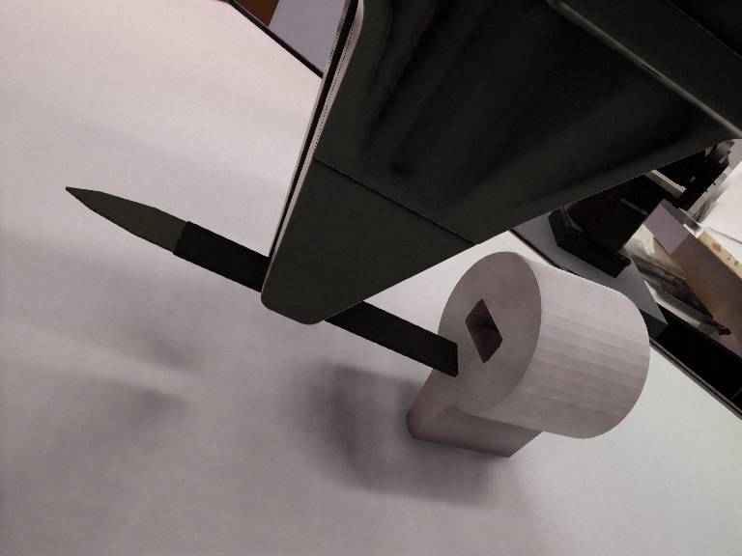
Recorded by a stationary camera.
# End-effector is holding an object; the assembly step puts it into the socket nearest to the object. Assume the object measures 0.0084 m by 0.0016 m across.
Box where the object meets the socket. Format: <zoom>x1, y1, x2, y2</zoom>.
<zoom>320, 240, 550, 470</zoom>
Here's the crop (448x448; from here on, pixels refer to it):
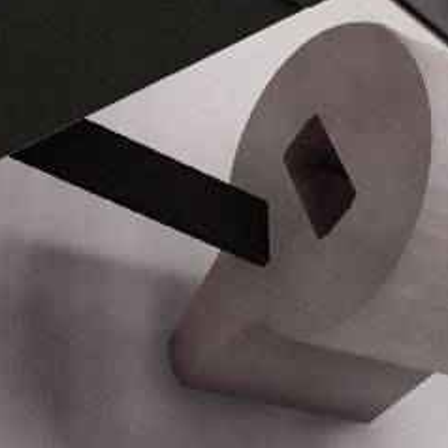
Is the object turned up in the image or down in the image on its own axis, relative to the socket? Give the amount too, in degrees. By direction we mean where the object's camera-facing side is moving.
Down, 12 degrees
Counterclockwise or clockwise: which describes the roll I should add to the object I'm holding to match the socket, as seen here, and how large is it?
Counterclockwise, 12°.
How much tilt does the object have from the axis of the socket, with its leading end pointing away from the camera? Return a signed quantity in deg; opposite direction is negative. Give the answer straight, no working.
-6
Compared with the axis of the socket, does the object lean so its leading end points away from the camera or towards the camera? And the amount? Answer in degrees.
Towards, 6 degrees
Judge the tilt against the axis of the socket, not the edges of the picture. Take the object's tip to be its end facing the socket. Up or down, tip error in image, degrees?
Down 8°
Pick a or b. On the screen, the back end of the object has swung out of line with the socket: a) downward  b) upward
b
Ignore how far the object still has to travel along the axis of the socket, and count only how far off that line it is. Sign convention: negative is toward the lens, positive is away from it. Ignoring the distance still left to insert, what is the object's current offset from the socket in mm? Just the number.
-0.7
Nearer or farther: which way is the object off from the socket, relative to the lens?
Nearer
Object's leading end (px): [266, 234]
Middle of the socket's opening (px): [317, 175]
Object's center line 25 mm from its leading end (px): [61, 142]
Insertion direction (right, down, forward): [0.87, 0.27, 0.42]
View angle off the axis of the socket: 54 degrees
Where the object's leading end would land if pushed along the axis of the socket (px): [303, 244]
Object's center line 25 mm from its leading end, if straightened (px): [59, 178]
